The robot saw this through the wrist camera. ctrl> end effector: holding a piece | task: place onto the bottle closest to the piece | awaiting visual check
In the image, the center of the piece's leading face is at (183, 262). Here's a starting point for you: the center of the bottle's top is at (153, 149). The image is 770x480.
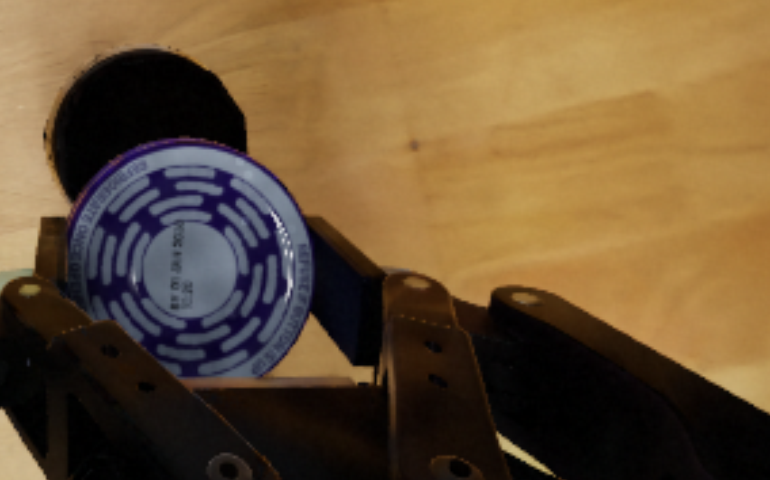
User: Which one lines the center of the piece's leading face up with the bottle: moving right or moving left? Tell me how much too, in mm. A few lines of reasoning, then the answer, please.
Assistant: Leading end at (183, 262), bottle at (153, 149)
Gap along the axis ≈ 23.0 mm
Pushed straight on, it lands at (171, 242)
Its miss has a component of 18.2 px right
Scale that way ≈ 3.26 px/mm
Offset = 18.2 / 3.26 = 5.6 mm
So: left, 5.6 mm

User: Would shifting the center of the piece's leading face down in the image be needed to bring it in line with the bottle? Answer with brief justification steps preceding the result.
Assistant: Leading end at (183, 262), bottle at (153, 149)
Gap along the axis ≈ 23.0 mm
Pushed straight on, it lands at (171, 242)
Its miss has a component of 92.3 px down in the image
Scale that way ≈ 3.26 px/mm
Offset = 92.3 / 3.26 = 28.3 mm
So: no

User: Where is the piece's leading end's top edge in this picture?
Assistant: (182, 137)

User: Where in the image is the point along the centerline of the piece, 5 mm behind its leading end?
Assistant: (187, 267)

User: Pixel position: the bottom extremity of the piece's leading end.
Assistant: (184, 390)

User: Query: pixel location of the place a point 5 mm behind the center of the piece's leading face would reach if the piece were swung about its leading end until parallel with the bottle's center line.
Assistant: (186, 268)

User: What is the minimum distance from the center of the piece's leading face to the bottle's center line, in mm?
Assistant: 28.9 mm
